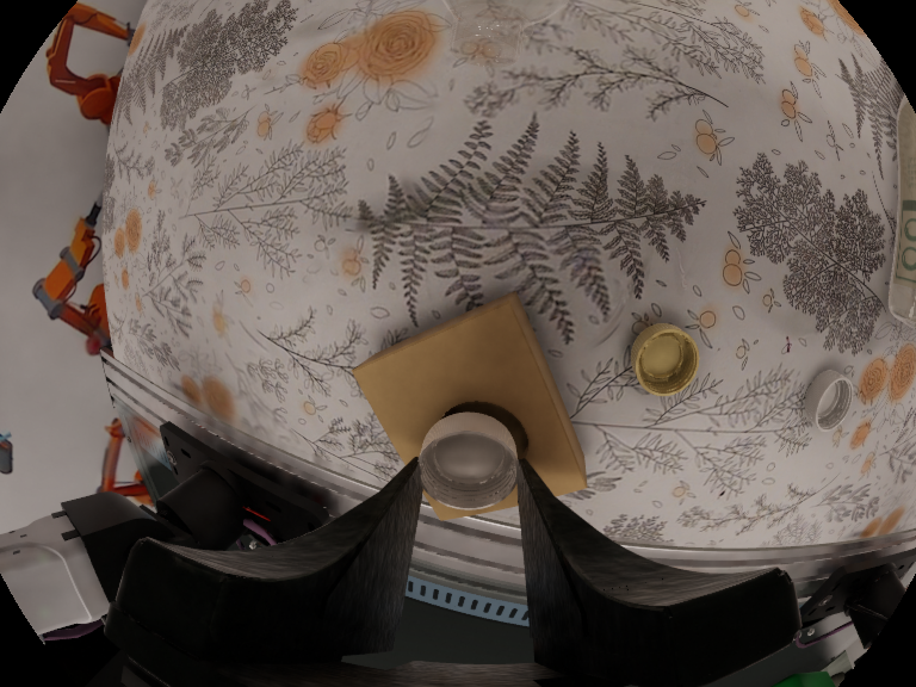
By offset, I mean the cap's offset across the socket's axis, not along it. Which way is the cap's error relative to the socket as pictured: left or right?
Left
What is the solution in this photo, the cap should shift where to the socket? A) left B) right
B
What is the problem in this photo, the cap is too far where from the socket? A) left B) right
A
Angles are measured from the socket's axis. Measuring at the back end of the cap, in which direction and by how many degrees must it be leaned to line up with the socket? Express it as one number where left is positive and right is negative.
+11°
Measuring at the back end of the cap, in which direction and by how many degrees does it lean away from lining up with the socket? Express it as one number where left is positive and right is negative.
-11°
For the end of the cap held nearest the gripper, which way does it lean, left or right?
right
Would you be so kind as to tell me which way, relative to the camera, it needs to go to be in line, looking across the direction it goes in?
Toward the camera
